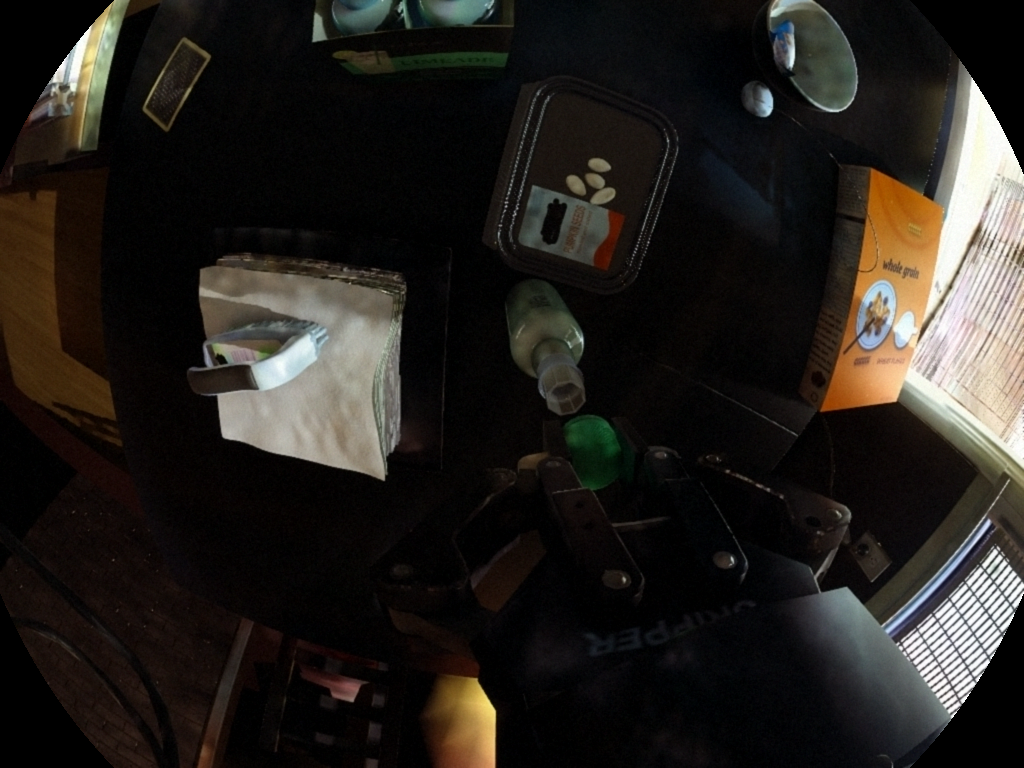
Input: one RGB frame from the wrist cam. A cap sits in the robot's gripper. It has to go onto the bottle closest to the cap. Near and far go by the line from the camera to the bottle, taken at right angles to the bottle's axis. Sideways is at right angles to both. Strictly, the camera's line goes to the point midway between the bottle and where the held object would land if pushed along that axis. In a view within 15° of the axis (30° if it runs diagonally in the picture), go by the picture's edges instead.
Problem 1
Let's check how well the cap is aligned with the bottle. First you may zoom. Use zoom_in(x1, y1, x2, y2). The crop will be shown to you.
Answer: zoom_in(500, 330, 650, 480)
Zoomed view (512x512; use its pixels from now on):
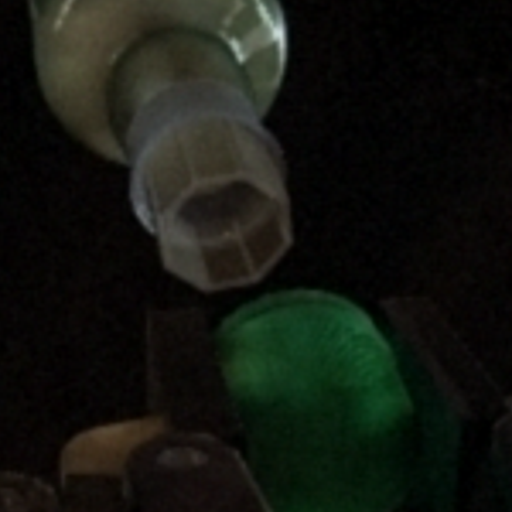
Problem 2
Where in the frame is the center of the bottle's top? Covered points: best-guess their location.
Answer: (226, 232)
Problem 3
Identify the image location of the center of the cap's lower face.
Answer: (290, 371)
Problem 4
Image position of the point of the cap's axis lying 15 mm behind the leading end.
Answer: (312, 440)
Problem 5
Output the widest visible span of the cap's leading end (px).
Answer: 192
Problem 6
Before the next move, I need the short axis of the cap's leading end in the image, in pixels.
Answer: 154
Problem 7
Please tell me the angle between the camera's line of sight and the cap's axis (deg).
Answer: 36
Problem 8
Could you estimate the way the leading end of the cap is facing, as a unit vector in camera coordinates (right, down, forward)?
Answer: [-0.02, -0.44, 0.90]
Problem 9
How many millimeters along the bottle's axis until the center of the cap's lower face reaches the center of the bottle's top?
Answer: 27.3 mm
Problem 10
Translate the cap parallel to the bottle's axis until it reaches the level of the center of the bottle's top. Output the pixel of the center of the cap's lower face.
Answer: (250, 259)
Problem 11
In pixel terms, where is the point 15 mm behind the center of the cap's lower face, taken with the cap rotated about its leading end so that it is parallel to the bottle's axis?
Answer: (316, 445)
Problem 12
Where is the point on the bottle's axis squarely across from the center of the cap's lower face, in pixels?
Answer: (263, 342)
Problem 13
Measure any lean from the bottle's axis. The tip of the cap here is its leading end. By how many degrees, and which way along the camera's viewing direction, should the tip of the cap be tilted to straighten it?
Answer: 3° toward the camera
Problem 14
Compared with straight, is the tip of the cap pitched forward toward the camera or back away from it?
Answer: The tip is pitched back away from the camera.
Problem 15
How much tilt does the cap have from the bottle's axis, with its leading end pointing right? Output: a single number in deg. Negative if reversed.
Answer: 1
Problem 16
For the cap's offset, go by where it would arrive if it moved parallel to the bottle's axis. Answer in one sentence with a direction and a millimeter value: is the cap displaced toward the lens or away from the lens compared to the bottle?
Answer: It is displaced 5.9 mm away from the lens.
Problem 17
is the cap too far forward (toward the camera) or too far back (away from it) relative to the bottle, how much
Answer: too far back, 5.9 mm
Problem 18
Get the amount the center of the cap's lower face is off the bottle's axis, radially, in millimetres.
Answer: 6.3
